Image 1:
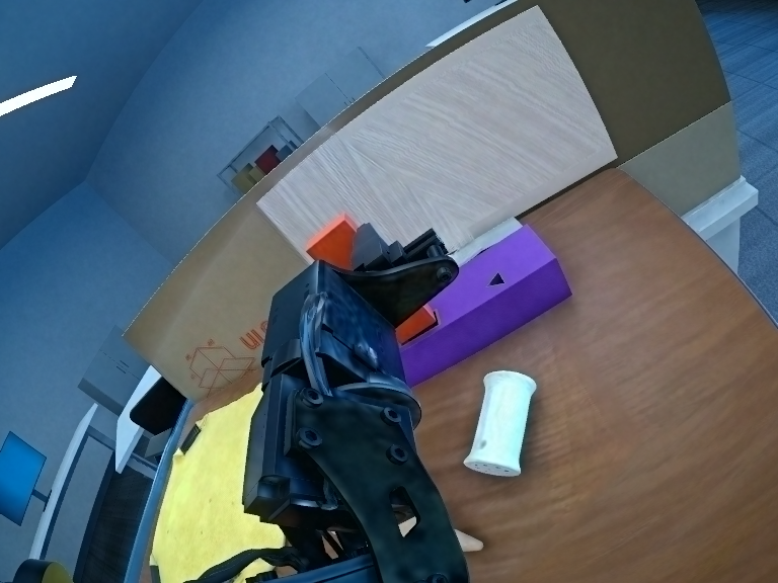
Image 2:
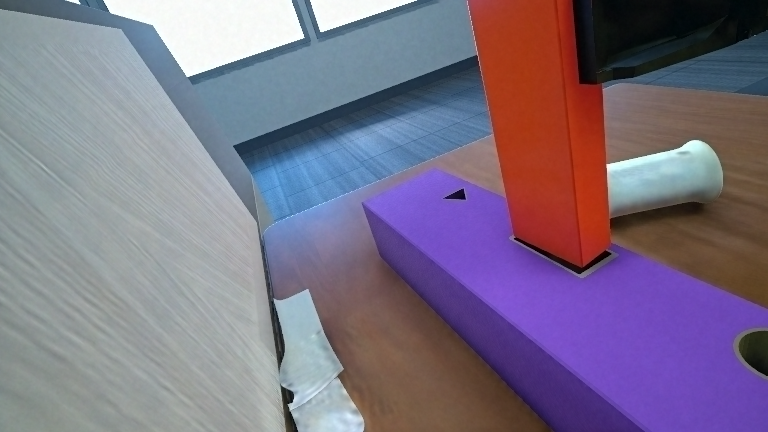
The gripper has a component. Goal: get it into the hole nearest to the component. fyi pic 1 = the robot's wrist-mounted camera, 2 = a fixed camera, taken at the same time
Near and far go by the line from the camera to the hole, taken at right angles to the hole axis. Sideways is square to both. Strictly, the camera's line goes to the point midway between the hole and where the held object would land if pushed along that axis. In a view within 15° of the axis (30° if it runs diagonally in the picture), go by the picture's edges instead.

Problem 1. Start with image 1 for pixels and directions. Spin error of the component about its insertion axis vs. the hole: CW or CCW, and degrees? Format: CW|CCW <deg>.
CCW 3
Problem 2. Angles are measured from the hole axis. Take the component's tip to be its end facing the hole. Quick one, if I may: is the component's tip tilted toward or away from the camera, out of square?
Toward
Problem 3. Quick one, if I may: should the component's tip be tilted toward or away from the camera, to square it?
Away
